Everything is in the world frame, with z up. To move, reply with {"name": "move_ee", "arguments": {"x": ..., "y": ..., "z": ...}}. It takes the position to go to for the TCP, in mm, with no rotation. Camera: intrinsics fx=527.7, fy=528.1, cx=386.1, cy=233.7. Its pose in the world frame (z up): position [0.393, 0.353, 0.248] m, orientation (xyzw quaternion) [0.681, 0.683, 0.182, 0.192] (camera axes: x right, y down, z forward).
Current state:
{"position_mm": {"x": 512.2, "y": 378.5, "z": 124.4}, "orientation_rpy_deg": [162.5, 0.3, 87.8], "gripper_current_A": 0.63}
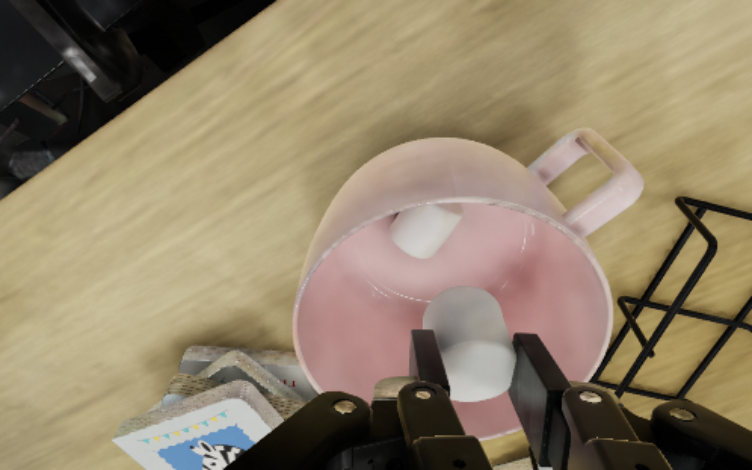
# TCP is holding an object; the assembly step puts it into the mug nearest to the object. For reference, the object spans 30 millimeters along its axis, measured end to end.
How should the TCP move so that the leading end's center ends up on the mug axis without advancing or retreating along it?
{"name": "move_ee", "arguments": {"x": 534.6, "y": 377.3, "z": 124.4}}
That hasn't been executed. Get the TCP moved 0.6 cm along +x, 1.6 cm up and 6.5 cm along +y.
{"name": "move_ee", "arguments": {"x": 518.2, "y": 443.5, "z": 140.4}}
